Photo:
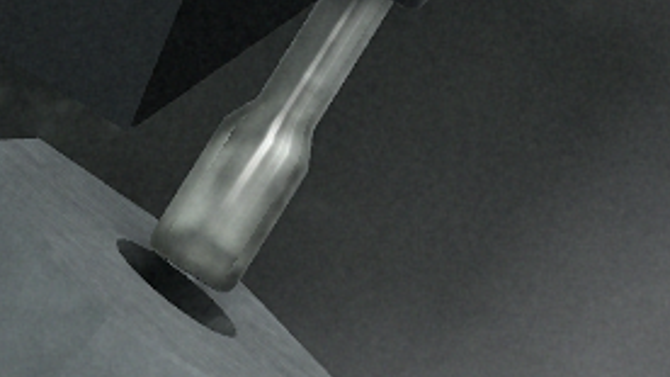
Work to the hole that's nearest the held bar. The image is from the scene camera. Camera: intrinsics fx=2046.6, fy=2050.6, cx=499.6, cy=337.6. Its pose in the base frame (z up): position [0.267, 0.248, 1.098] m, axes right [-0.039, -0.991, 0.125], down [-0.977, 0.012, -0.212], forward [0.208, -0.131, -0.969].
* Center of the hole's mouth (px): x=177, y=287
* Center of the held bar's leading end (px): x=186, y=272
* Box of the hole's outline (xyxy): [115, 238, 236, 337]
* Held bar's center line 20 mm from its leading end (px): x=280, y=122
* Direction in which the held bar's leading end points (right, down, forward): [-0.52, 0.85, -0.06]
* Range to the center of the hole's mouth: 23.5 cm
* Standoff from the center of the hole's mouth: 2.1 mm
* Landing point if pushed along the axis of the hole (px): x=174, y=286
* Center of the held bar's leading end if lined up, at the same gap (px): x=188, y=273
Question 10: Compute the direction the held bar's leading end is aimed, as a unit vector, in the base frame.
[-0.82, 0.54, -0.18]
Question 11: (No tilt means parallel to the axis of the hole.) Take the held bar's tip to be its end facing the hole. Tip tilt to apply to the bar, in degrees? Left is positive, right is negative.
+7°
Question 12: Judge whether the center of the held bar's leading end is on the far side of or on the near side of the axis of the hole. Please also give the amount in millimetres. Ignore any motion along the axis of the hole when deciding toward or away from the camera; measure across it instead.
0.3 mm to the near side
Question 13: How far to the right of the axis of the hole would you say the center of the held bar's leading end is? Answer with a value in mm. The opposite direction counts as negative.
-0.3
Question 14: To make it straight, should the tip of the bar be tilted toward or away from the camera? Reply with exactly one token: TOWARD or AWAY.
AWAY
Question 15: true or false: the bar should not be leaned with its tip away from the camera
false
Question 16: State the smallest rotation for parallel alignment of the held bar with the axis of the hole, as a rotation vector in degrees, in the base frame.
[-4, -10, -9]
